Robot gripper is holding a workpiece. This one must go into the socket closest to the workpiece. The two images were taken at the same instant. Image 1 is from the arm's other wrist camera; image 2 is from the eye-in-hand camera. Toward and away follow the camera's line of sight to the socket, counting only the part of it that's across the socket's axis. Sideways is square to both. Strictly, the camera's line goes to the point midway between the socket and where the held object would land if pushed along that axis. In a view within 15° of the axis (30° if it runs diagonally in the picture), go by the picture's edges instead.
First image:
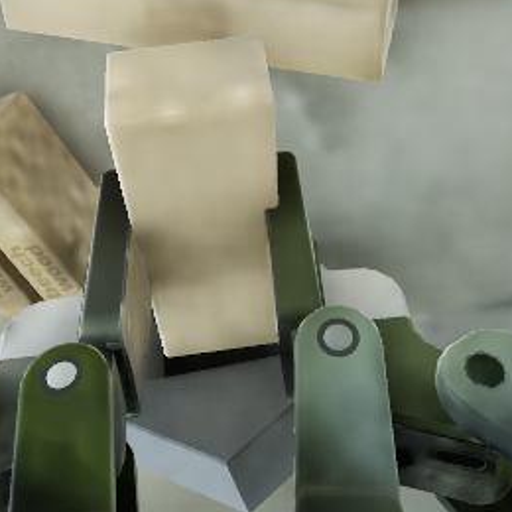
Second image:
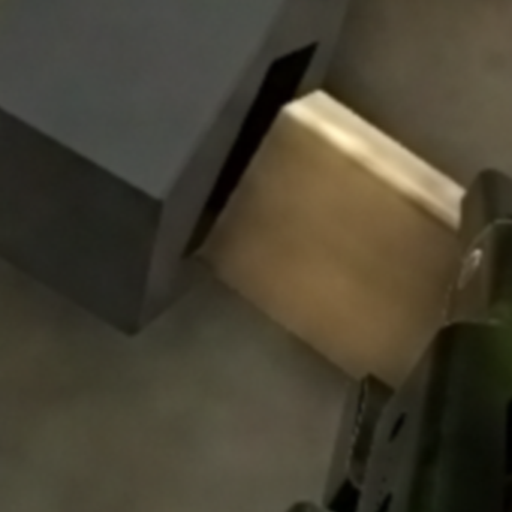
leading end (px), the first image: (221, 316)
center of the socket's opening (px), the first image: (212, 320)
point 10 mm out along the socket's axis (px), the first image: (203, 297)
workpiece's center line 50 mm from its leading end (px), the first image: (194, 178)
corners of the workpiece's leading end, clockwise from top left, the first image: (162, 291), (274, 276), (284, 342), (164, 359)
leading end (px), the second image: (256, 171)
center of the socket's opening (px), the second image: (251, 147)
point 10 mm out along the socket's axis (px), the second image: (314, 183)
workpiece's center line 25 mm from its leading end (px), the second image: (410, 276)
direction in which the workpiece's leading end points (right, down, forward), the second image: [-0.83, -0.53, 0.18]
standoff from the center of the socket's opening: 2.2 mm
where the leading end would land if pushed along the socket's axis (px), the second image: (243, 163)
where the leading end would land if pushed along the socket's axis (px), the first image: (223, 321)

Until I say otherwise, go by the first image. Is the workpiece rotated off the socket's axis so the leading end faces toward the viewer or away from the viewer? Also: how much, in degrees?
away, 2 deg

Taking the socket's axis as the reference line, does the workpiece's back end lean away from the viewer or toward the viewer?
toward

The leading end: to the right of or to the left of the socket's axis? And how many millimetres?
right, 2.1 mm

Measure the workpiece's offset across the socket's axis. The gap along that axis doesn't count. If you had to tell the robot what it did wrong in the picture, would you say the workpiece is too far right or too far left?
I'd say it's too far right.

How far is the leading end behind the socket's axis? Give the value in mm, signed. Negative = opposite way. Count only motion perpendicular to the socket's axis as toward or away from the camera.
-1.2

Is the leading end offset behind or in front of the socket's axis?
in front

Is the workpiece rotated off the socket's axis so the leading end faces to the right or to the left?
left

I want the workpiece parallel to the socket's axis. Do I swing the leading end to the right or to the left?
right
